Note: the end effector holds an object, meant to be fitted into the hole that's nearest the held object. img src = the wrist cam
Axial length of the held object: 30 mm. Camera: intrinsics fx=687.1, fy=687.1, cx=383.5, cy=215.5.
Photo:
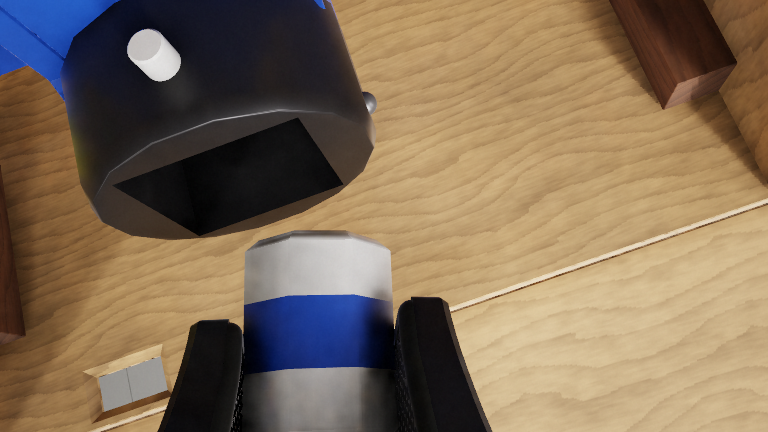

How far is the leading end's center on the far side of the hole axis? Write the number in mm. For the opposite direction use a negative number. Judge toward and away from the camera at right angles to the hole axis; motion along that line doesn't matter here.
2.0
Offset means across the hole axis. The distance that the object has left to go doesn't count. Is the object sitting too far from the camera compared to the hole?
Yes
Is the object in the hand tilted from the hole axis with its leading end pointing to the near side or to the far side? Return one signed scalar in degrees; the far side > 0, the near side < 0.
-2
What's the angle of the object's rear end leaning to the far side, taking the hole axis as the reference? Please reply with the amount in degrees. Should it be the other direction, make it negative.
2
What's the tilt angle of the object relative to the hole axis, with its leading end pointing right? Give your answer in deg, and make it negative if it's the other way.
15
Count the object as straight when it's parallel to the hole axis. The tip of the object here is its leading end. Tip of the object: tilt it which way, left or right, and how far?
15° to the left
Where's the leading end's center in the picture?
(317, 246)
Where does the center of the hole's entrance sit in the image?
(241, 184)
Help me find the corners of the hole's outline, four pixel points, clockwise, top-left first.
(110, 185), (298, 116), (344, 184), (199, 236)
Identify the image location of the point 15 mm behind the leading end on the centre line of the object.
(318, 341)
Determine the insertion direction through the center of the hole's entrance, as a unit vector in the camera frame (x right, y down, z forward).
[-0.30, -0.90, 0.30]
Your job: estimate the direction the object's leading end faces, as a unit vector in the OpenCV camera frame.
[-0.04, -0.95, 0.30]
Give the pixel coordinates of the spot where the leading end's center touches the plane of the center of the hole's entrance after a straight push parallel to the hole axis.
(296, 175)
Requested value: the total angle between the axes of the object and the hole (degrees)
15
